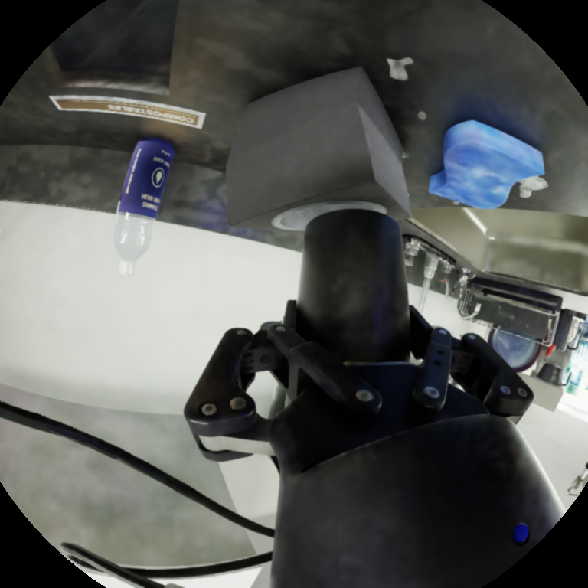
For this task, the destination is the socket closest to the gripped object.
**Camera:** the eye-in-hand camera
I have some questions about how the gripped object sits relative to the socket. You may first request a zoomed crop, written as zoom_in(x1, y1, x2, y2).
zoom_in(240, 150, 500, 410)
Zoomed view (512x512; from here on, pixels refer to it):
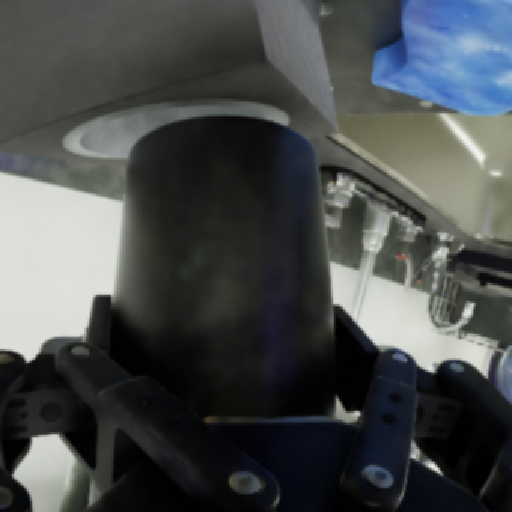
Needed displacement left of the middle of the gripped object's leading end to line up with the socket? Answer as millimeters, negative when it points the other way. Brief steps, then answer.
Leading end at [222, 156], socket at [176, 134]
Gap along the axis ≈ 11.8 mm
Pushed straight in, it lands at [218, 125]
Its miss has a component of 43.1 px right
Scale that way ≈ 2.64 px/mm
Offset = 43.1 / 2.64 = 16.3 mm
So: 16.3
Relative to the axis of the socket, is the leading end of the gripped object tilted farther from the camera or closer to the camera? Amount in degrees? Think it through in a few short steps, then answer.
If it were straight, the gripped object would be seen about 80° from end-on
It's seen about 66° from end-on
Its rear end leans 80 - 66 = 14° closer to the camera, so its leading end points farther from the camera
So: 14 degrees farther
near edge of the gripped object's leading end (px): [224, 111]
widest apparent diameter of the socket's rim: 194 px
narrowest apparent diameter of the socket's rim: 45 px
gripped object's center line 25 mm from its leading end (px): [223, 222]
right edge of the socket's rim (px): [272, 125]
